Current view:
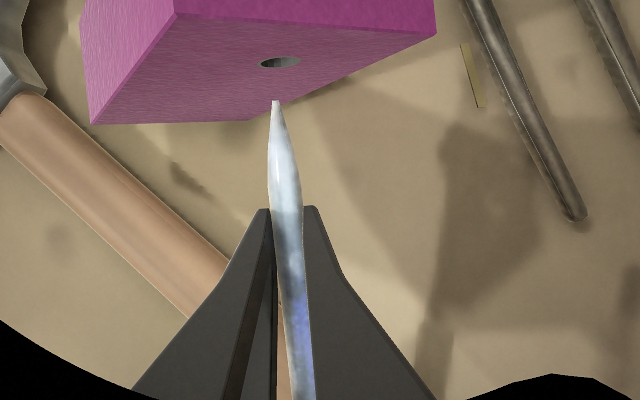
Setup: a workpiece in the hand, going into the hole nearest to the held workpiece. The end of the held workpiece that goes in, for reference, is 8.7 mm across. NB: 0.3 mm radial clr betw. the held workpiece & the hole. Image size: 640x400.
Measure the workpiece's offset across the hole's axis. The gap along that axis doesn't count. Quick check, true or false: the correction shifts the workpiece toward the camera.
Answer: False

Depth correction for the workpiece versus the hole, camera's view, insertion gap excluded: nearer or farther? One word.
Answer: farther
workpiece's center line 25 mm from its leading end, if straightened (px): [286, 199]
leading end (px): [275, 100]
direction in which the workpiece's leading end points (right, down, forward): [-0.08, -0.96, -0.28]
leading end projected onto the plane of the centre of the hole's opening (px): [270, 61]
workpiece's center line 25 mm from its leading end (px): [285, 195]

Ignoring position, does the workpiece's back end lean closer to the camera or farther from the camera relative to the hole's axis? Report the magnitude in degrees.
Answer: 16° farther

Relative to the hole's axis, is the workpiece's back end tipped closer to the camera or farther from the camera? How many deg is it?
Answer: 16° farther

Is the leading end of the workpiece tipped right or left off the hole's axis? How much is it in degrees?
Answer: 1° right

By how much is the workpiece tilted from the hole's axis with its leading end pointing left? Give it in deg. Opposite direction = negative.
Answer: -1
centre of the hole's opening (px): [279, 62]

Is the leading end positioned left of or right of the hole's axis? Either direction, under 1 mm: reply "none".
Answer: left

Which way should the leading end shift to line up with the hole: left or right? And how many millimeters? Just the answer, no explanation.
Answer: 2 mm right
